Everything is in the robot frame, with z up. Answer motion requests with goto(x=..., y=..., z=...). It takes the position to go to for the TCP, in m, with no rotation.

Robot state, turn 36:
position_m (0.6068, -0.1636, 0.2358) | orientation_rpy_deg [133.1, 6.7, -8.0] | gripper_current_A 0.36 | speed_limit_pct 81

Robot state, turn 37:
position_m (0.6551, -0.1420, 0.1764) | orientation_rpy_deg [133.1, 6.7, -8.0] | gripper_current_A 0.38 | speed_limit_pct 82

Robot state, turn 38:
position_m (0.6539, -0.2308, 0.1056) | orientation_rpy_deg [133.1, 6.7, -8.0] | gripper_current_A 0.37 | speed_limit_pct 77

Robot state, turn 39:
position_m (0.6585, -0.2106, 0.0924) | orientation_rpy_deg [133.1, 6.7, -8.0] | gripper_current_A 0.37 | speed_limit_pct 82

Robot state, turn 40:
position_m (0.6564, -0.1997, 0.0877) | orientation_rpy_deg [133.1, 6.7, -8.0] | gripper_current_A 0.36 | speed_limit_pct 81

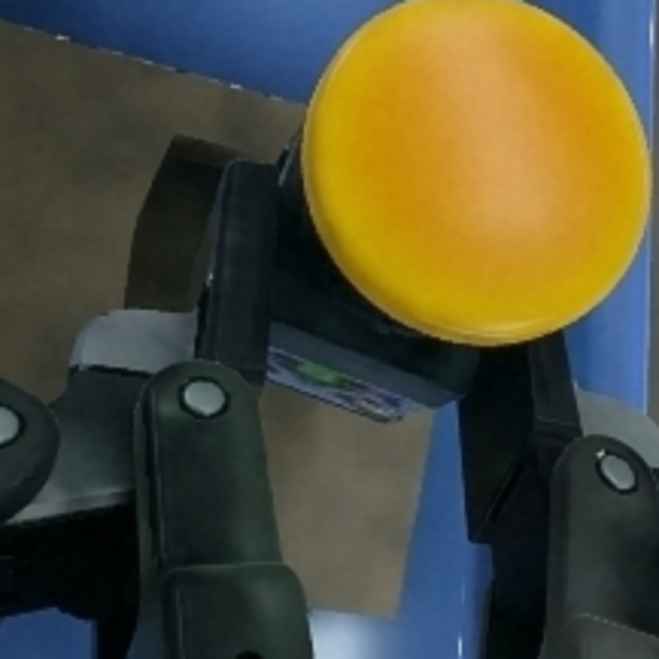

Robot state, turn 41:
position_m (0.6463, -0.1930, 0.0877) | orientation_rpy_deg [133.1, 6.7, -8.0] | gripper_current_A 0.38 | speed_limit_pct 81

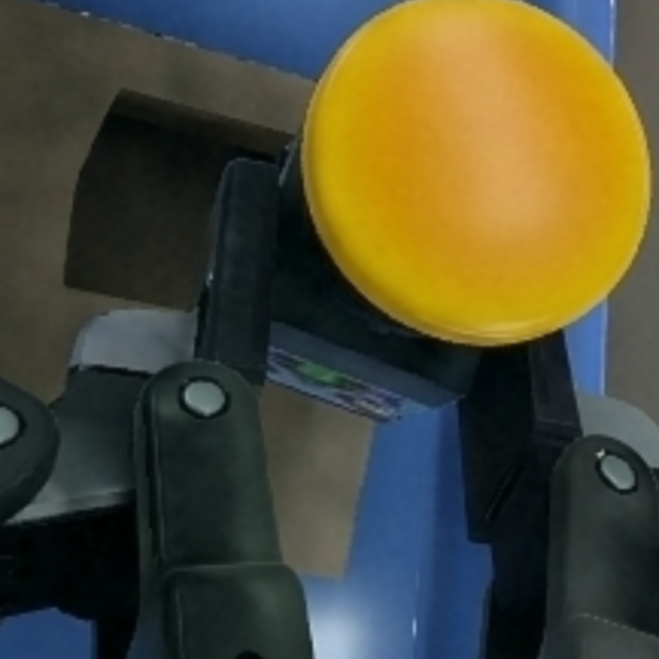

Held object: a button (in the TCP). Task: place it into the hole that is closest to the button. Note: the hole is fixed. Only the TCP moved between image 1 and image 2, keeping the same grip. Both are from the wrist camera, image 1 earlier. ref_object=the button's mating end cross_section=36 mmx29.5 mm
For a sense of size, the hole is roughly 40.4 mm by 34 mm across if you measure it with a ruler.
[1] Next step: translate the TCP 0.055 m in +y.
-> goto(x=0.6463, y=-0.1380, z=0.0877)
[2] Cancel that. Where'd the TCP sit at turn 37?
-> (0.6551, -0.1420, 0.1764)
